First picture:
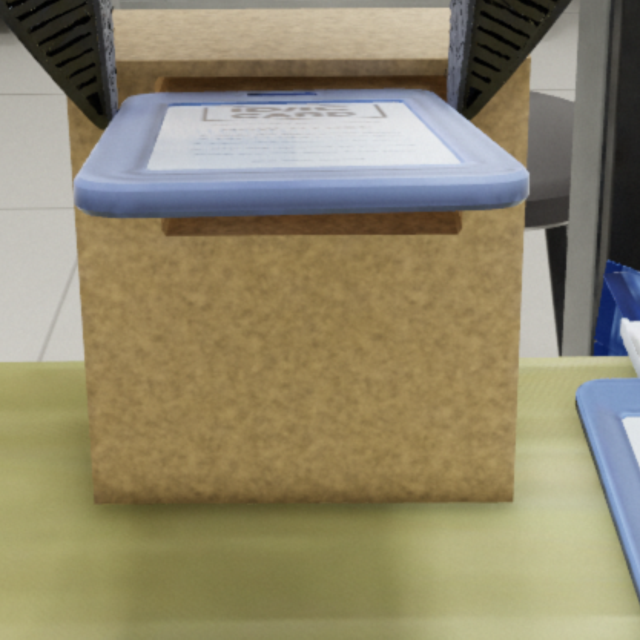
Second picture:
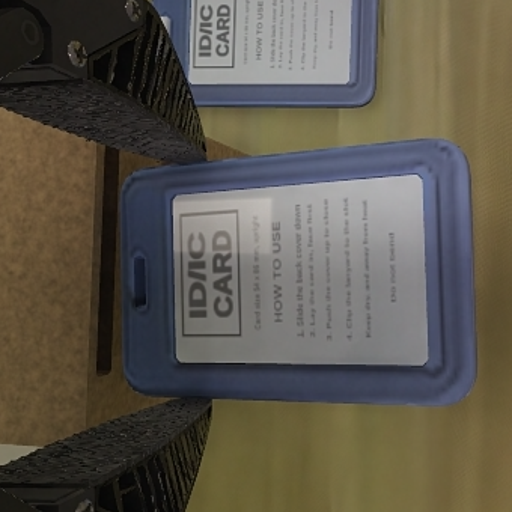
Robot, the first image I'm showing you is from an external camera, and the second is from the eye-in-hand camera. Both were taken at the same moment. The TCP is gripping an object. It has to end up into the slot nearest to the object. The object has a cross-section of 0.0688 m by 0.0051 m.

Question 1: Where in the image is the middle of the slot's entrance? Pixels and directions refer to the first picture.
(310, 91)
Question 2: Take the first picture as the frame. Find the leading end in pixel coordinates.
(280, 101)
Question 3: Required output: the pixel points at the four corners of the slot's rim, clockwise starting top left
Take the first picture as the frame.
(154, 77), (466, 75), (465, 106), (155, 108)
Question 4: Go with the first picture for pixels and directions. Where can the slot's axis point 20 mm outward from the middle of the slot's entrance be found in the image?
(309, 122)
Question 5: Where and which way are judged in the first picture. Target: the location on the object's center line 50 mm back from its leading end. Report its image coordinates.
(289, 134)
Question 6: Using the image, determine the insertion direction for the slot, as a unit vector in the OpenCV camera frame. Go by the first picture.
[0.00, -0.30, 0.95]
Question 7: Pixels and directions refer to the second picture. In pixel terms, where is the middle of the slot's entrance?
(108, 259)
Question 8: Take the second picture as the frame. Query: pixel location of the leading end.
(125, 282)
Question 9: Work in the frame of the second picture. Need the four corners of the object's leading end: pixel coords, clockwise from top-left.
(116, 183), (129, 185), (133, 379), (120, 382)
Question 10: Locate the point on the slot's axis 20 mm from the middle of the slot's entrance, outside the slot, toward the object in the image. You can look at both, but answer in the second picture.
(169, 262)
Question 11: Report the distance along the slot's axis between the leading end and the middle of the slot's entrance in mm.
5.8 mm
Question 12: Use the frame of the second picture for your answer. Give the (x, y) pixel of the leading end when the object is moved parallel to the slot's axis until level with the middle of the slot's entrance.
(107, 281)
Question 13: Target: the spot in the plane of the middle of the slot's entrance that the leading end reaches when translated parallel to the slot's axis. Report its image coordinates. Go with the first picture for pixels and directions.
(280, 92)
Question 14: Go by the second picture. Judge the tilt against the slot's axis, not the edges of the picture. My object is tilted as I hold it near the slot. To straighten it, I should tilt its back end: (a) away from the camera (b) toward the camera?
a
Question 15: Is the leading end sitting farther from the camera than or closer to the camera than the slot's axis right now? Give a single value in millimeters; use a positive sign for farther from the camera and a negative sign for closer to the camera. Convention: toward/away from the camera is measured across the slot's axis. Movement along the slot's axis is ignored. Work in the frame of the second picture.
+0.4
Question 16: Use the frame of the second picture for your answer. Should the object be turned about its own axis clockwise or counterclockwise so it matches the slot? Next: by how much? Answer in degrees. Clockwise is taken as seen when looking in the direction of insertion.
0 degrees
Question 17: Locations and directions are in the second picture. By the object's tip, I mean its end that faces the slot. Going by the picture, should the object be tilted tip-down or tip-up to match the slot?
tip-up
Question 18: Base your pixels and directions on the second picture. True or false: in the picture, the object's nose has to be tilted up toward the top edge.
True
